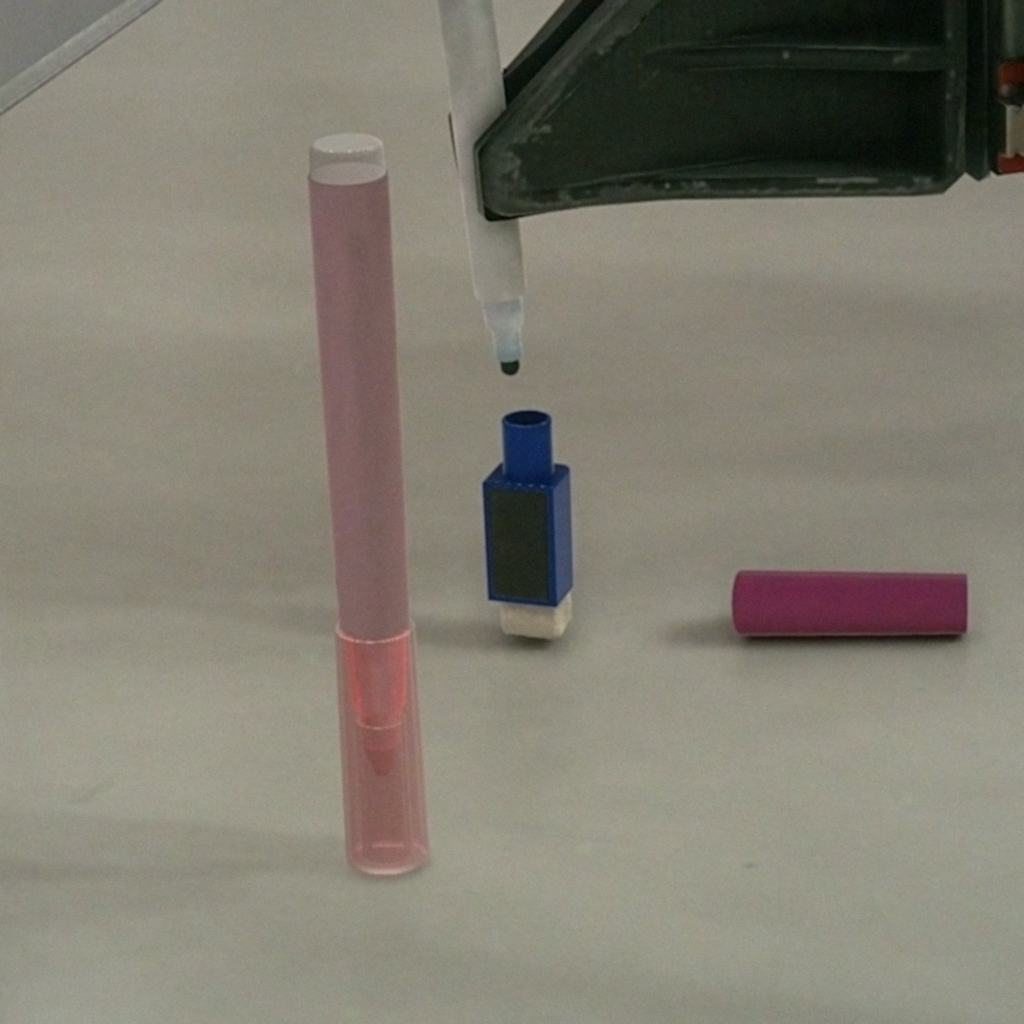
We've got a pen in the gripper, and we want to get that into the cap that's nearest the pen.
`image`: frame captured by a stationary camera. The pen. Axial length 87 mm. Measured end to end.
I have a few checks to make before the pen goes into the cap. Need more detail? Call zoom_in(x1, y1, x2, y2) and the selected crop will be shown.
zoom_in(370, 170, 630, 430)
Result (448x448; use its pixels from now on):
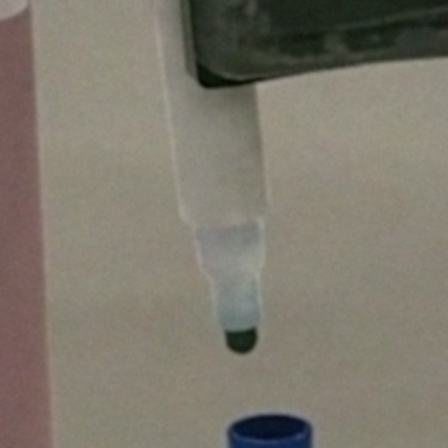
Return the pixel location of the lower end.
(243,354)
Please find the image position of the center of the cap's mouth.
(269,427)
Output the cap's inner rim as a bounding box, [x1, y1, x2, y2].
[233, 414, 305, 440]
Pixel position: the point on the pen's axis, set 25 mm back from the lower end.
(214,124)
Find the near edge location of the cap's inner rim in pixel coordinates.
(270,440)
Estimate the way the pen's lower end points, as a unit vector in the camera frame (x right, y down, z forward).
[0.12, 0.91, 0.41]
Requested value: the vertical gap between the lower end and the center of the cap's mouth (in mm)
8 mm
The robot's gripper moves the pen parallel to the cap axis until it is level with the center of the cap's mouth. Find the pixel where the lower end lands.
(246,423)
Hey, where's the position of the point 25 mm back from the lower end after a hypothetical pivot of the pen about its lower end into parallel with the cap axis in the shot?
(233,121)
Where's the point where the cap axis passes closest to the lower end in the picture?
(266,358)
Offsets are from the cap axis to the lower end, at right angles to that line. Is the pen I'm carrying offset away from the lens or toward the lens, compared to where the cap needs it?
It's offset away from the lens.
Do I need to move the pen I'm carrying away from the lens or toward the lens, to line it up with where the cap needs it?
I need to move it toward the lens.
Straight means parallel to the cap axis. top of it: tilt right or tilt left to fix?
right
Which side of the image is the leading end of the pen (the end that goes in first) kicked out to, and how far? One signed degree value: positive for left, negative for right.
-4°
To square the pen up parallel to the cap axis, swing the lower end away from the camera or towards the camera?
towards
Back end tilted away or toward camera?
toward
